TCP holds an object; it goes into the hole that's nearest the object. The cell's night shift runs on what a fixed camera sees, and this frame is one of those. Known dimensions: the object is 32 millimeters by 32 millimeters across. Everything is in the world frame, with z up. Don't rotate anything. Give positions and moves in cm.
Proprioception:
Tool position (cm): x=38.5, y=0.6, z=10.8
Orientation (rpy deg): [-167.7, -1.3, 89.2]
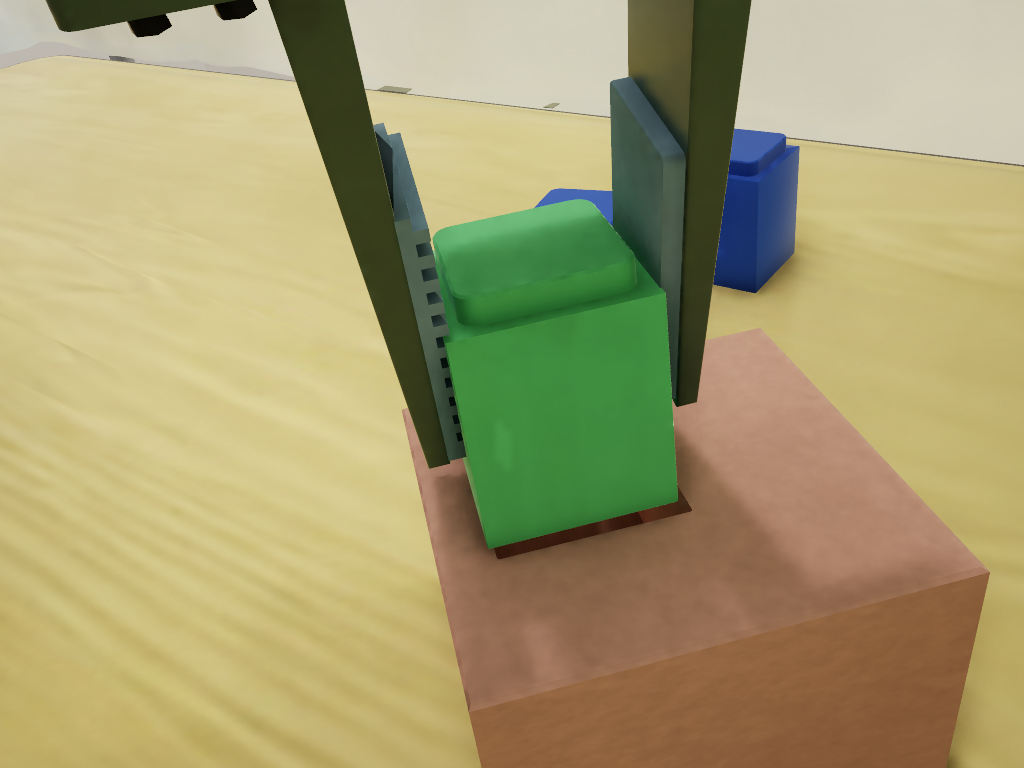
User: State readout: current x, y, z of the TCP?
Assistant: x=38.5, y=0.6, z=10.8
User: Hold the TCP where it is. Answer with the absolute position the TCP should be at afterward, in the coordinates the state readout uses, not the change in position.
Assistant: x=38.5, y=0.6, z=10.8
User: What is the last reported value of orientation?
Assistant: [-167.7, -1.3, 89.2]
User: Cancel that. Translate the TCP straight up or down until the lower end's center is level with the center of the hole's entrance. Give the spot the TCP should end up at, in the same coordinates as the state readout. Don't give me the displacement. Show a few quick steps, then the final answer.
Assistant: Now at x=38.5, y=0.6, z=10.8
Move by x=0.0, y=0.0, z=-0.1
x: 38.5 + 0.0 = 38.5
y: 0.6 + 0.0 = 0.6
z: 10.8 - 0.1 = 10.7
=> x=38.5, y=0.6, z=10.7
